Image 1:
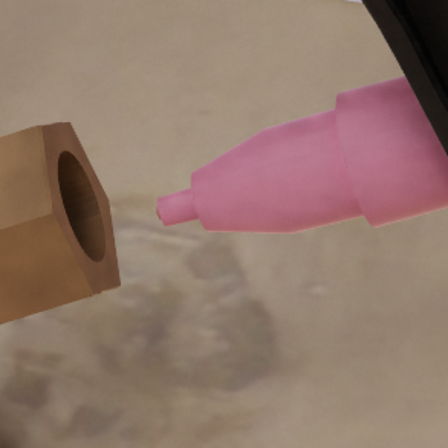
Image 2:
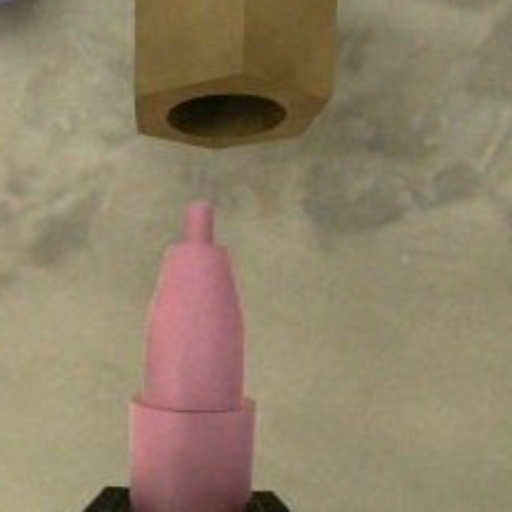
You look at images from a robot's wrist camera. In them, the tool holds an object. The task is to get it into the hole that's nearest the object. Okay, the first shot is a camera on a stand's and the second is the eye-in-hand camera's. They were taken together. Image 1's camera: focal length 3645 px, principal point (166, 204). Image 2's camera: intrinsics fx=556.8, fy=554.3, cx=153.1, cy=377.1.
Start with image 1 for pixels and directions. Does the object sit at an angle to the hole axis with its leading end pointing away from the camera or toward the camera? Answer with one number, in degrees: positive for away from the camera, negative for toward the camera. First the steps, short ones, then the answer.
If it were straight, the object would be seen about 75° from end-on
It's seen about 76° from end-on
Its rear end leans 76 - 75 = 1° away from the camera, so its leading end points toward the camera
So: -1
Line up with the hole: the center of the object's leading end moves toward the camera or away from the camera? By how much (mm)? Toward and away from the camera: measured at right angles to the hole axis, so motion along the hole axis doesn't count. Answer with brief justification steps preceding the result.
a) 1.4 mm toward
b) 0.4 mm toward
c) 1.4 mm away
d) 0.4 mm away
Image 1: leading end at (156, 213), hole at (81, 206)
Image 2: leading end at (199, 199), hole at (225, 118)
Let g be the gap along the axis, d the offset away from image 1's camera, and s the offset downward in image 1
s ≈ 4.3 mm
In image 1 it looks 10.0 mm out along the axis: 0.96 g + 0.29 d = 10.0
In image 2 it looks -3.6 mm across the axis (right is positive): 0.81 d - 0.58 s = -3.6
Solving: g = 10.8 mm, d = -1.4 mm
So: c
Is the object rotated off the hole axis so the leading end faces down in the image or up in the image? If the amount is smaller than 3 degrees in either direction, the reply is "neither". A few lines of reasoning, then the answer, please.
Leading end at (156, 213)
30 mm back along its center line: (351, 161)
If it were straight, that would be at (348, 153)
The difference has a component of 9.2 px down in the image
At about 6.96 px/mm, that's 9.2 / 6.96 = 1.3 mm
Its rear end leans asin(1.3 / 30) = 2° that way, so its leading end points up in the image
So: neither
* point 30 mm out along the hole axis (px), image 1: (271, 146)
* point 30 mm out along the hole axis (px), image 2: (219, 326)
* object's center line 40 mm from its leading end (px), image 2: (191, 454)
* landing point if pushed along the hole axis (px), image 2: (201, 125)
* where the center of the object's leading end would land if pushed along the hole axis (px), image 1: (88, 235)
